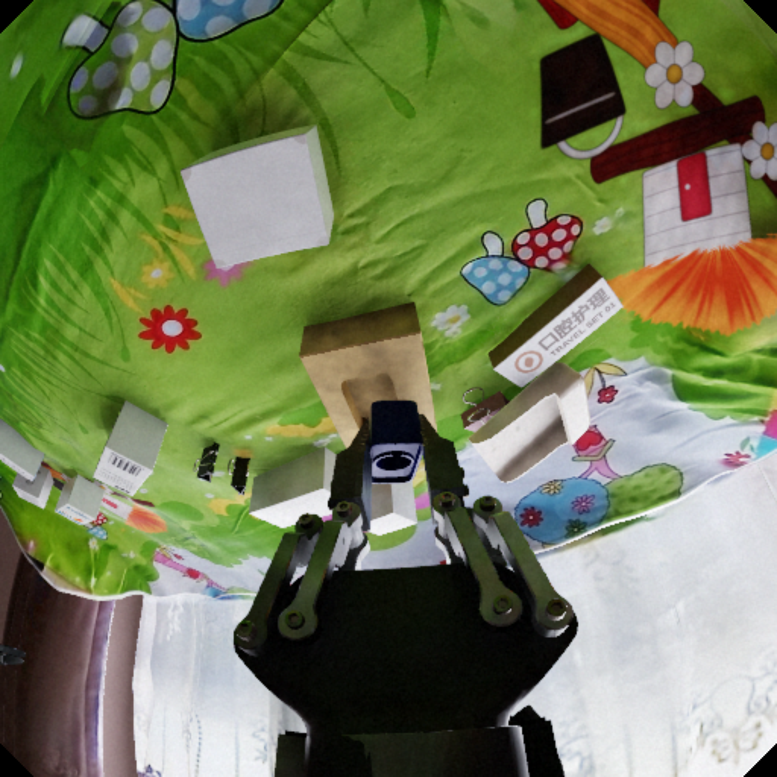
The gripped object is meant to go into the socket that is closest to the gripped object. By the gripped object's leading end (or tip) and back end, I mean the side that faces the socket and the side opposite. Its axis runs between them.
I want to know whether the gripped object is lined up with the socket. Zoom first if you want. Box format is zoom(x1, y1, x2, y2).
zoom(320, 330, 490, 500)
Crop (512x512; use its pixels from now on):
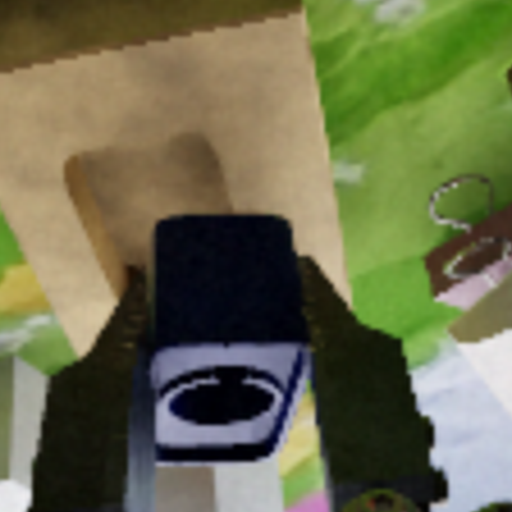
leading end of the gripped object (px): [212, 283]
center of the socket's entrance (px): [163, 235]
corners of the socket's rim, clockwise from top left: [52, 157], [210, 127], [258, 301], [125, 323]
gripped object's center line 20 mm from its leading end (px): [220, 386]
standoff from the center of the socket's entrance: 1.18 cm
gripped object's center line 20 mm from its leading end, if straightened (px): [220, 379]
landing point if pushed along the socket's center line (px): [207, 231]

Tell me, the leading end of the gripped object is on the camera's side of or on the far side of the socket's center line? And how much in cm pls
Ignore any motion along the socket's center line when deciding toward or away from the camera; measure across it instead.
camera's side, 0.03 cm

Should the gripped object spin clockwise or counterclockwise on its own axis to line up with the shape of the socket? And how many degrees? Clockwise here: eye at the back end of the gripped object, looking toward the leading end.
counterclockwise, 15.1°

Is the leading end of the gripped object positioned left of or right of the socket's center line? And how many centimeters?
right, 0.80 cm

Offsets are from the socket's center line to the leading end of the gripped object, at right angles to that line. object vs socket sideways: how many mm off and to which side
8.0 mm, right

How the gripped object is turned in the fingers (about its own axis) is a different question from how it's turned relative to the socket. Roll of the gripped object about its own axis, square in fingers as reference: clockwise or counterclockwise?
clockwise

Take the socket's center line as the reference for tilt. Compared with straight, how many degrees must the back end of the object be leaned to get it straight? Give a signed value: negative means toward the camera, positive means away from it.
-6.3°

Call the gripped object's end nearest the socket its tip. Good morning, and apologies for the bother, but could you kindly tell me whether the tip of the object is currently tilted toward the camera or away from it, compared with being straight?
Toward

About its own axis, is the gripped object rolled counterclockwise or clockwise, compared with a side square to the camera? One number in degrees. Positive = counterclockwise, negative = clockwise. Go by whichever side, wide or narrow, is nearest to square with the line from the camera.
-6.9
